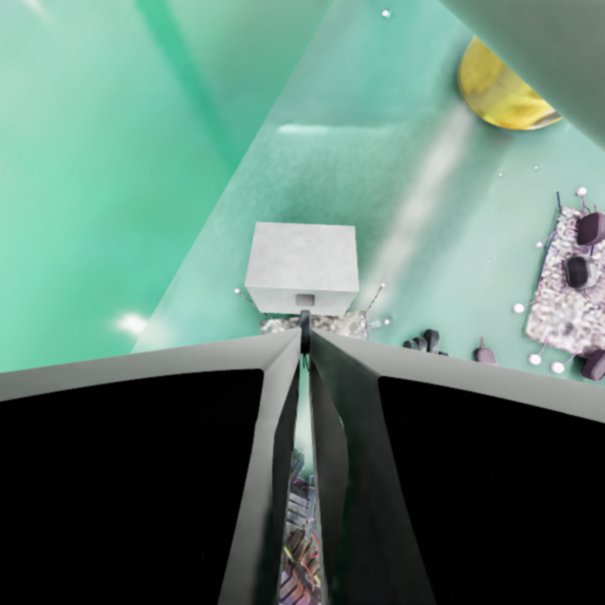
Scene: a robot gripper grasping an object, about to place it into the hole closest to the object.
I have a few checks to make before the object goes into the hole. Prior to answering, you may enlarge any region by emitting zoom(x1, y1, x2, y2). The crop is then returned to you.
zoom(250, 280, 380, 410)
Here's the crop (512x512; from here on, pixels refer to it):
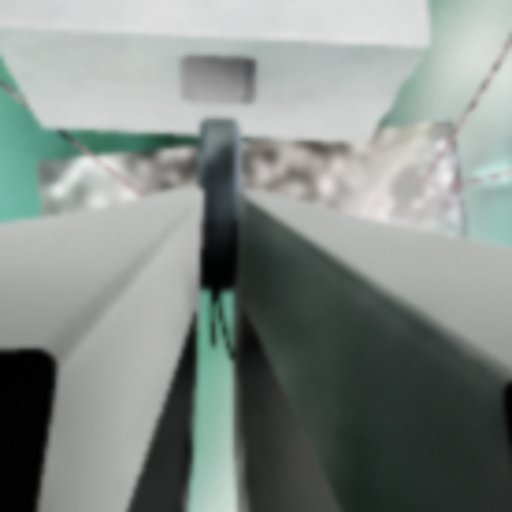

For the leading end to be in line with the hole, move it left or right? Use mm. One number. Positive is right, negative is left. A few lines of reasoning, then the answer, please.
Leading end at (220, 129), hole at (218, 81)
Gap along the axis ≈ 7.3 mm
Pushed straight in, it lands at (222, 76)
Its miss has a component of 3.7 px right
Scale that way ≈ 7.59 px/mm
Offset = 3.7 / 7.59 = 0.5 mm
Answer: -0.5

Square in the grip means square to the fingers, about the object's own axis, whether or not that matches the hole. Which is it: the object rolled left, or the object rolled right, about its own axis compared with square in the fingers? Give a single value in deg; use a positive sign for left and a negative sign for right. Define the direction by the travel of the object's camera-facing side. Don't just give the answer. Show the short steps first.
Across its leading end, its midline runs from (200, 128) to (240, 129)
Square in the fingers, that would run from (200, 128) to (240, 129)
So it's rolled about 0°
Answer: 0

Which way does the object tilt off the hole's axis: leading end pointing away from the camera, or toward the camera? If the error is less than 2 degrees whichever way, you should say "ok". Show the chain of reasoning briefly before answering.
If it were straight, the object would be seen about 70° from end-on
It's seen about 50° from end-on
Its back end leans 70 - 50 = 20° toward the camera, so its leading end points away from the camera
Answer: away

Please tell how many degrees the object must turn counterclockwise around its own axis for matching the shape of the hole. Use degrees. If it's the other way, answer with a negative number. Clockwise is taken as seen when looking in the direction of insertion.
0

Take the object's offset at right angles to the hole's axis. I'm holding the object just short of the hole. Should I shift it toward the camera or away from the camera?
I should shift it away from the camera.

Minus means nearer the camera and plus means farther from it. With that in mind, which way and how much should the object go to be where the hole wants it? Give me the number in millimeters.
+1.9 mm

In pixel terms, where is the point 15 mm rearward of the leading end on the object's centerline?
(218, 230)

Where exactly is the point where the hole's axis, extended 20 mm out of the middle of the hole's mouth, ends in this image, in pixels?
(211, 231)

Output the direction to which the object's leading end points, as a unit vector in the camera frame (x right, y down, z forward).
[0.03, -0.73, 0.68]
